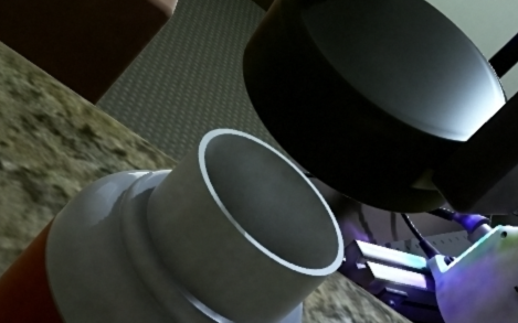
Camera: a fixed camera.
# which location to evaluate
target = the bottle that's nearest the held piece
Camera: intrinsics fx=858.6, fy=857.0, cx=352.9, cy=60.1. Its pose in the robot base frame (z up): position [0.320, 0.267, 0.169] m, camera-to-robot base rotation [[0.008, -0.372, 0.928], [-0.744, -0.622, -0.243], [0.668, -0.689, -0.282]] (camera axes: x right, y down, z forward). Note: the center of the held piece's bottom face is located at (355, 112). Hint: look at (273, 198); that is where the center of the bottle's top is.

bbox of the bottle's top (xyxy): [197, 128, 342, 274]
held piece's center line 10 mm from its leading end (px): (389, 68)
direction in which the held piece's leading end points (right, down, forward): [-0.52, 0.70, 0.50]
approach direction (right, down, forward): [-0.67, 0.69, 0.28]
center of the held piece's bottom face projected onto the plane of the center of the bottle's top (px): (263, 204)
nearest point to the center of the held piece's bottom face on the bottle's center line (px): (363, 108)
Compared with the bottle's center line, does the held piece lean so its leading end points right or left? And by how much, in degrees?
5.9° right
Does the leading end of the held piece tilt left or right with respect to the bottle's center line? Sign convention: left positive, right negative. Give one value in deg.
-5.9
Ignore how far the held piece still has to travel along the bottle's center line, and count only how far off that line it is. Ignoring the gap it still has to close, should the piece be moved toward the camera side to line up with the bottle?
No
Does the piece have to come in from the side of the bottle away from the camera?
No
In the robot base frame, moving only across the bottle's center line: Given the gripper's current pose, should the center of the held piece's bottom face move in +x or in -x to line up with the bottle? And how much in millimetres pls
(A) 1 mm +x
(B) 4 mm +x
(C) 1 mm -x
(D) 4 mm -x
B
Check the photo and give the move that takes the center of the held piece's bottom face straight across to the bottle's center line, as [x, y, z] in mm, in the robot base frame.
[3.9, -1.7, 0.0]
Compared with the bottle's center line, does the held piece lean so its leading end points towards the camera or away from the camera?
away
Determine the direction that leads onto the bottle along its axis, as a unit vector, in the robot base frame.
[0.00, 0.00, -1.00]
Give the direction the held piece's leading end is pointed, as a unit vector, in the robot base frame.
[0.20, -0.17, -0.97]
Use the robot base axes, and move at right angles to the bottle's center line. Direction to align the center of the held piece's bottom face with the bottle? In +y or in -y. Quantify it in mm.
2 mm -y
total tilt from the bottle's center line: 15.1°
